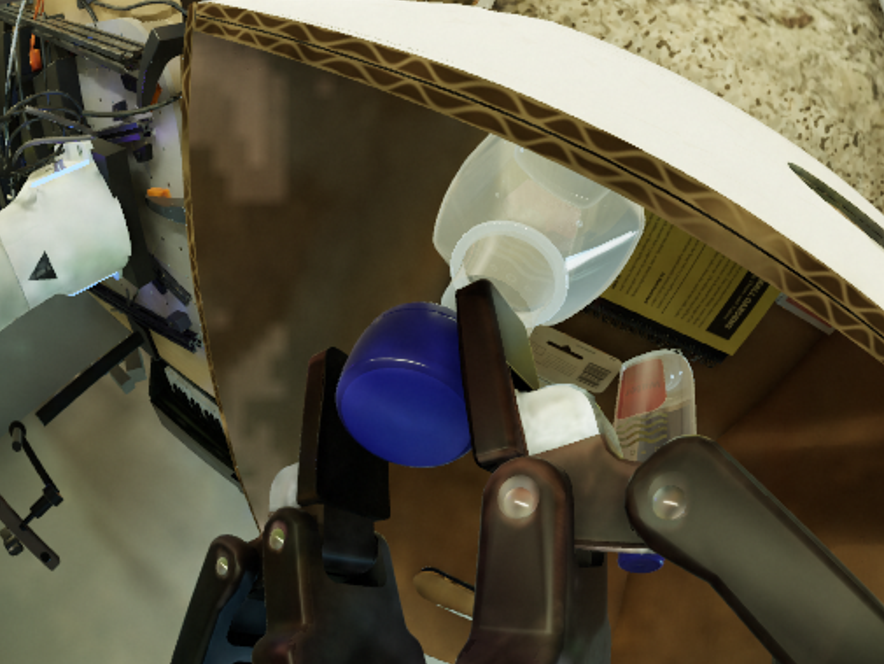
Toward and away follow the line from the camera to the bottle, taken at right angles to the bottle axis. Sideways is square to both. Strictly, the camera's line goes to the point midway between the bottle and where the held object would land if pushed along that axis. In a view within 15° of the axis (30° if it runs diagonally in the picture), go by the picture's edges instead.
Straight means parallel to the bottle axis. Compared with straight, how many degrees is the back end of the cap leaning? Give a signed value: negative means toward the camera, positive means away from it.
-14°

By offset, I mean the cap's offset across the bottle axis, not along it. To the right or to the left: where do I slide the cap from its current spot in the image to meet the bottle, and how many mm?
To the right, 7 mm

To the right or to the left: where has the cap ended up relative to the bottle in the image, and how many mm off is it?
To the left, 7 mm

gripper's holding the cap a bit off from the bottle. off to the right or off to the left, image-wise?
to the left

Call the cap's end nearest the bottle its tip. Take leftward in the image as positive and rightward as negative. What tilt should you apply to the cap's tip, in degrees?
-9°

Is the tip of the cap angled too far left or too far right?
Too far left

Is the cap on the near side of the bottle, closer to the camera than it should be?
No

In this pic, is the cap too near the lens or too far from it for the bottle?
Too far

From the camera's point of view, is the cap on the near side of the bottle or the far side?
The far side.
